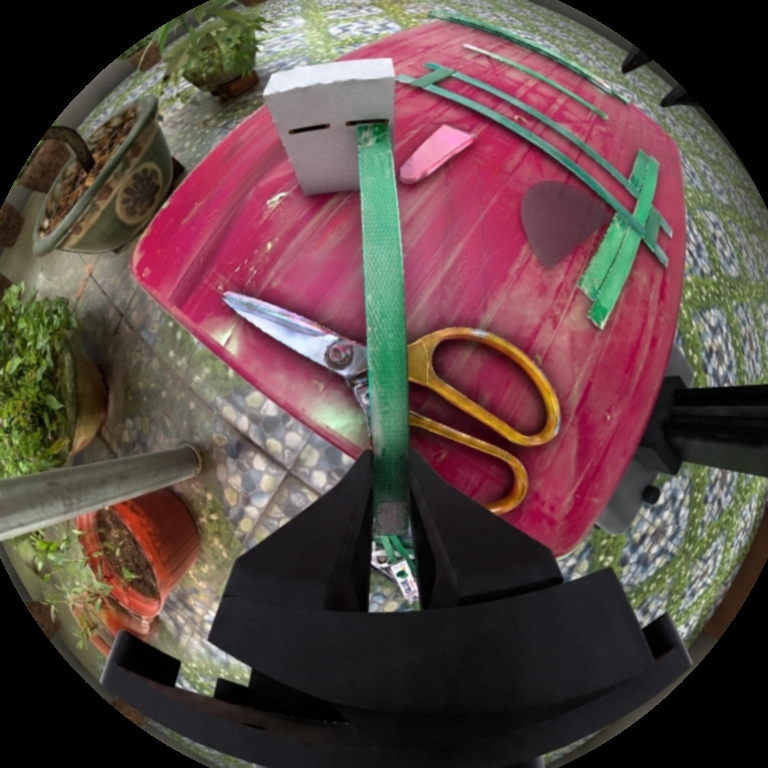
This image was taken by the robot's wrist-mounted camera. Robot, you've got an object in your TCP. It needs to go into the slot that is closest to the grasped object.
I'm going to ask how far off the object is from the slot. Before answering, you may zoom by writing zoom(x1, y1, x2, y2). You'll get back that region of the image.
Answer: zoom(320, 100, 420, 200)
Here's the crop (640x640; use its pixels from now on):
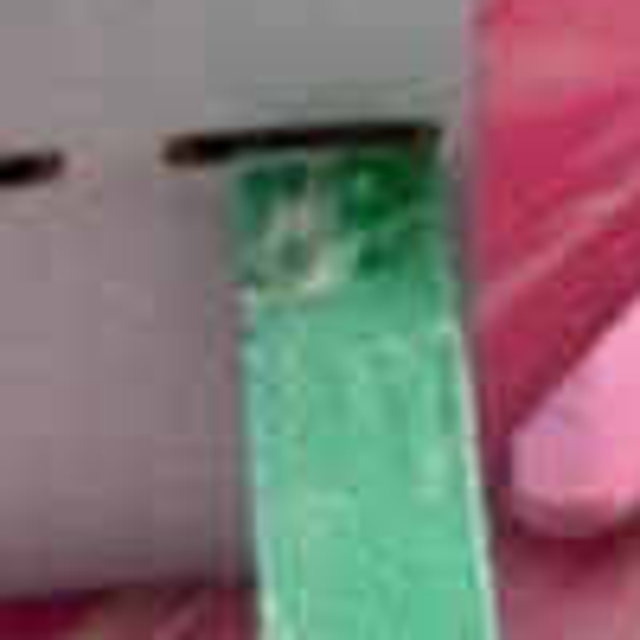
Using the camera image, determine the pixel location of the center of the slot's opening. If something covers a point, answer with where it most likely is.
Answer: (301, 141)
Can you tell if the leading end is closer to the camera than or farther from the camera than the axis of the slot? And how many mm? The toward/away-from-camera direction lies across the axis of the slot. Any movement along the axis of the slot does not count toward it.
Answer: 0 mm
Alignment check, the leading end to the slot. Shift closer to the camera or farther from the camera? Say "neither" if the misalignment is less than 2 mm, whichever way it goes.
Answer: neither
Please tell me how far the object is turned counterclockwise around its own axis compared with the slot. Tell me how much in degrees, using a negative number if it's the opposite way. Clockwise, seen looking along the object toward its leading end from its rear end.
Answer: -1
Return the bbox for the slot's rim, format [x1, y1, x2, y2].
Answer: [186, 123, 415, 163]
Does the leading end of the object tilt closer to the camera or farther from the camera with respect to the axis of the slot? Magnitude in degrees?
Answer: 7° closer
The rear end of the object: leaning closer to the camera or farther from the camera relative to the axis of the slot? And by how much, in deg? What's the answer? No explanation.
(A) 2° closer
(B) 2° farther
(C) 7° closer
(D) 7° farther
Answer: D
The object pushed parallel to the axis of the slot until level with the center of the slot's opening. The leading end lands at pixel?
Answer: (334, 144)
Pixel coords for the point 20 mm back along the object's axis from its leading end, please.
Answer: (343, 322)
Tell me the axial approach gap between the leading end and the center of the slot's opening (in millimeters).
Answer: 1
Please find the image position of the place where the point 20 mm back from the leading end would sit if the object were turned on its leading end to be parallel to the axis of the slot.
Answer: (341, 300)
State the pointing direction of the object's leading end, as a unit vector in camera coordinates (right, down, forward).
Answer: [-0.05, -1.00, -0.08]
